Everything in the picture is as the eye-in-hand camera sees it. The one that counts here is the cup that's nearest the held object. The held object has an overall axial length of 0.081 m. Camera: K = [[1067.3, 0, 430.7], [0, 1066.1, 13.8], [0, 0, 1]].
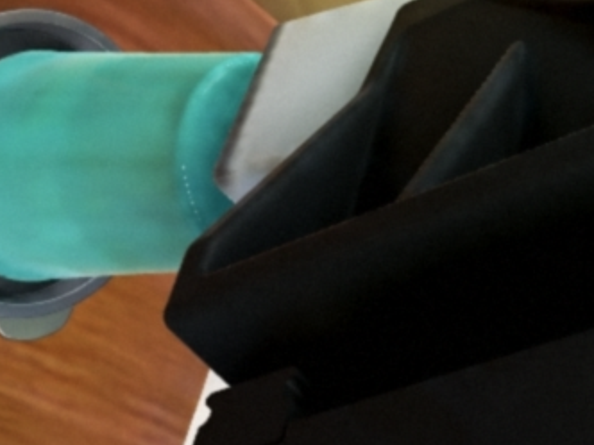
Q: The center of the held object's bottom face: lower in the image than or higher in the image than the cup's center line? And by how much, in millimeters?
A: 0 mm

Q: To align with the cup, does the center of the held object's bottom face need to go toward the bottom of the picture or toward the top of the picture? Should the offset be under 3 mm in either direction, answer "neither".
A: neither

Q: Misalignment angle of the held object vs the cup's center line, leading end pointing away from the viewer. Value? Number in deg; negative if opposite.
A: -3.0

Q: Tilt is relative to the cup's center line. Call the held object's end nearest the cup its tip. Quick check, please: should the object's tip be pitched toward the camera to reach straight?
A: No

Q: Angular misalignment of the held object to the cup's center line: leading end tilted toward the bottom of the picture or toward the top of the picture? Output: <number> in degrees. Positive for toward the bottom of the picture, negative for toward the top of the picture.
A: 11.4

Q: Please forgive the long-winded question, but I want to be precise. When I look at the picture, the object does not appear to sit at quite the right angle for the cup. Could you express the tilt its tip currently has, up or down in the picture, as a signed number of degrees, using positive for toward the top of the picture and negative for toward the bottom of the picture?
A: -11.4°

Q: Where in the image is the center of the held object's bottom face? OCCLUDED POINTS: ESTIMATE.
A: (307, 158)

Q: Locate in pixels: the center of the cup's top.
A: (265, 159)

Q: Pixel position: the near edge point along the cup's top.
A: (182, 160)

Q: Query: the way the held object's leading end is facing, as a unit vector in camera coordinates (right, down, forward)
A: [-0.82, 0.28, 0.50]

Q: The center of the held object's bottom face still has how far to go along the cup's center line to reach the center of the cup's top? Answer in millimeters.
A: 10 mm

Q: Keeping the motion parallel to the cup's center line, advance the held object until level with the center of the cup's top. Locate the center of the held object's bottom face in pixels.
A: (265, 159)

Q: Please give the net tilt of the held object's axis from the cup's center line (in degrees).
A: 11.8

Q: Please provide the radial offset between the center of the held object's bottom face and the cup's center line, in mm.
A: 0
